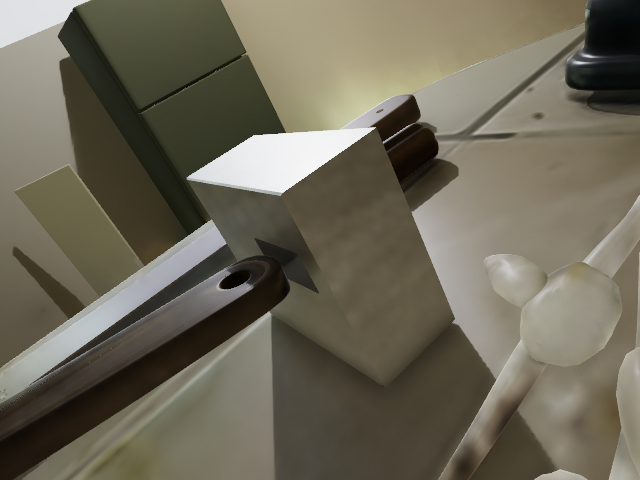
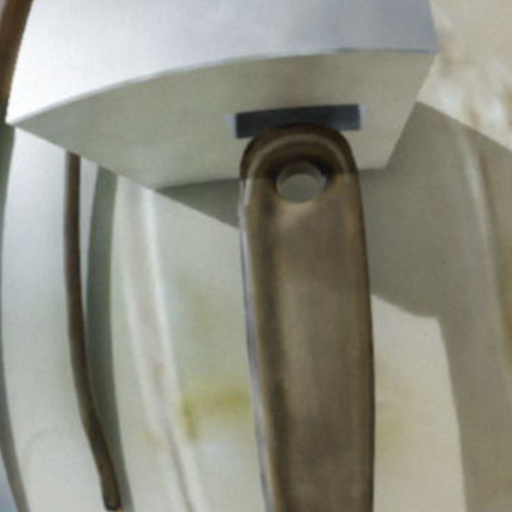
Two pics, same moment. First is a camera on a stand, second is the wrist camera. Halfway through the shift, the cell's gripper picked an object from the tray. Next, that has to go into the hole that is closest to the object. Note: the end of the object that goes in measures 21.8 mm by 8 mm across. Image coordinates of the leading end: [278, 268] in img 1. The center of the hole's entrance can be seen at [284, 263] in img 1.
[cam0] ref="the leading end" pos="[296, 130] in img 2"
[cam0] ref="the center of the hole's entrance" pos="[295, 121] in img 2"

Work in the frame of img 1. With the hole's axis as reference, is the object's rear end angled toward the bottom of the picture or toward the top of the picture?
up
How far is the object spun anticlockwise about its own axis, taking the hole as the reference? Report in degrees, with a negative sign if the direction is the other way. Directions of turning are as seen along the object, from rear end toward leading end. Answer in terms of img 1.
-1
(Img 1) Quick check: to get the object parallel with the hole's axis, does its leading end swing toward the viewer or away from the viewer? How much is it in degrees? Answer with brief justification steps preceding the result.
Leading end at [278, 268]
50 mm back along its center line: [108, 374]
If it were straight, that would be at [120, 389]
The difference has a component of 1.5 px toward the viewer
At about 0.55 px/mm, that's 1.5 / 0.55 = 2.7 mm
Its rear end leans asin(2.7 / 50) = 3° that way, so its leading end points away from the viewer
Answer: toward, 3 deg
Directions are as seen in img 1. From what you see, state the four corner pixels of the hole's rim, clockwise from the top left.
[253, 237], [297, 253], [320, 294], [274, 272]
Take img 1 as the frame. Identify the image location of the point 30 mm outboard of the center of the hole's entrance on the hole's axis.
[196, 331]
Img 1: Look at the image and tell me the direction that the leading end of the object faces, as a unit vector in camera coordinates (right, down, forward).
[0.78, -0.48, 0.41]
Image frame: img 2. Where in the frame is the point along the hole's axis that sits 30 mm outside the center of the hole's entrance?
[301, 268]
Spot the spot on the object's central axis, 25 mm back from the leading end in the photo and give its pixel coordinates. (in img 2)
[302, 251]
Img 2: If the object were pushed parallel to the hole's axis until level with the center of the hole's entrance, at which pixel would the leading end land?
[296, 120]
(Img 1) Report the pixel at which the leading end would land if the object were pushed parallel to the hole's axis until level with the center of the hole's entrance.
[284, 263]
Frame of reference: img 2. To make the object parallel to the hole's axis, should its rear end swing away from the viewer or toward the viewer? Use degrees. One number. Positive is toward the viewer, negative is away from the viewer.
-6
